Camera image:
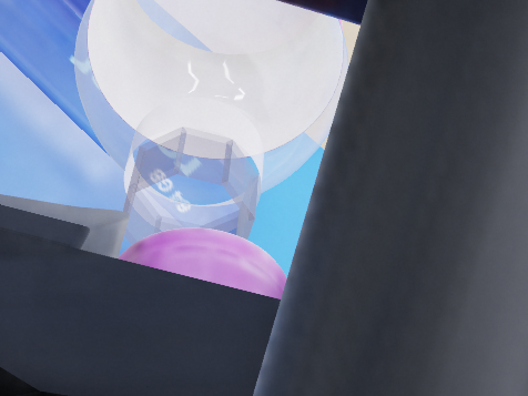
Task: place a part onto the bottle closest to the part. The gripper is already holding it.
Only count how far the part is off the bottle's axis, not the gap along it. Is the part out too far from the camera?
No
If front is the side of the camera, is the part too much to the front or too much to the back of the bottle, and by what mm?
Too much to the front, 2.2 mm.
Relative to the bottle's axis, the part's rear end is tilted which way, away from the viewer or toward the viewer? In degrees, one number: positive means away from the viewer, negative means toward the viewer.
3
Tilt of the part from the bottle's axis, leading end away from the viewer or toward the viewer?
Toward
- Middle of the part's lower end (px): (199, 296)
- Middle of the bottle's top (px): (186, 223)
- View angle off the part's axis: 45 degrees
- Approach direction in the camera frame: [-0.01, -0.56, 0.83]
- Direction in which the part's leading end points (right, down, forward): [0.00, -0.60, 0.80]
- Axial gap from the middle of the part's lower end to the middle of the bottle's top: 20.7 mm
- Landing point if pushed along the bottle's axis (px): (209, 217)
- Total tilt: 3 degrees
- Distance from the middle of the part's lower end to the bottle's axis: 4.5 mm
